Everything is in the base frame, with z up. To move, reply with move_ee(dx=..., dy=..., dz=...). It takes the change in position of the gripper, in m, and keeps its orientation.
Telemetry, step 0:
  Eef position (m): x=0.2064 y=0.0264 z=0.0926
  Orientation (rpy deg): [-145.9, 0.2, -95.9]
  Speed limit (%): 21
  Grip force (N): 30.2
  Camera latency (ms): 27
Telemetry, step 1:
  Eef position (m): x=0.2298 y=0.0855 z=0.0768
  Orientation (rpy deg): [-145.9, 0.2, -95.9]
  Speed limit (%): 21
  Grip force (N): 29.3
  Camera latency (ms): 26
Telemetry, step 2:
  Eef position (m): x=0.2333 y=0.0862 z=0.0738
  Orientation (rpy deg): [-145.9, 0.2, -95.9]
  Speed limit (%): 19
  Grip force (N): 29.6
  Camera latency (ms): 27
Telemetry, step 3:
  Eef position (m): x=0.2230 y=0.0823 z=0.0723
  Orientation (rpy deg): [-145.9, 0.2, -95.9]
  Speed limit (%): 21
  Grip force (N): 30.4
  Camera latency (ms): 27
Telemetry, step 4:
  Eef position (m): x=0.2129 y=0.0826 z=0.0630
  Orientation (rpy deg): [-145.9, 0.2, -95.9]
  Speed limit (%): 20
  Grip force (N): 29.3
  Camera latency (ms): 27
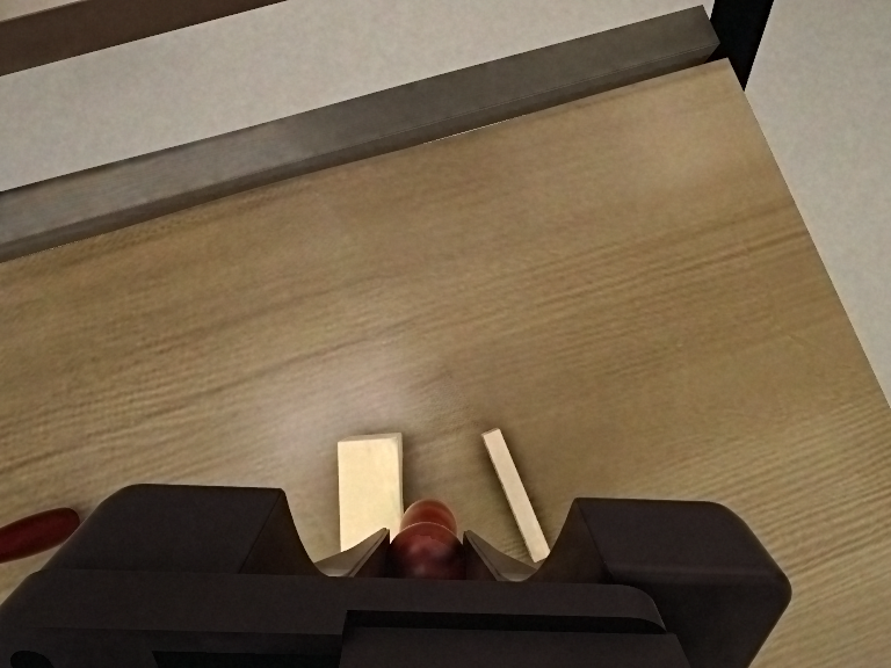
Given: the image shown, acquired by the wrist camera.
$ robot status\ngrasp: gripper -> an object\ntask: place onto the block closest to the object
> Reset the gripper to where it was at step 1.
move_ee(dx=0.0169, dy=0.0029, dz=0.0138)
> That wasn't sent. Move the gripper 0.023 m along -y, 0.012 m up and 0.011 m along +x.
move_ee(dx=0.0110, dy=-0.0230, dz=0.0120)
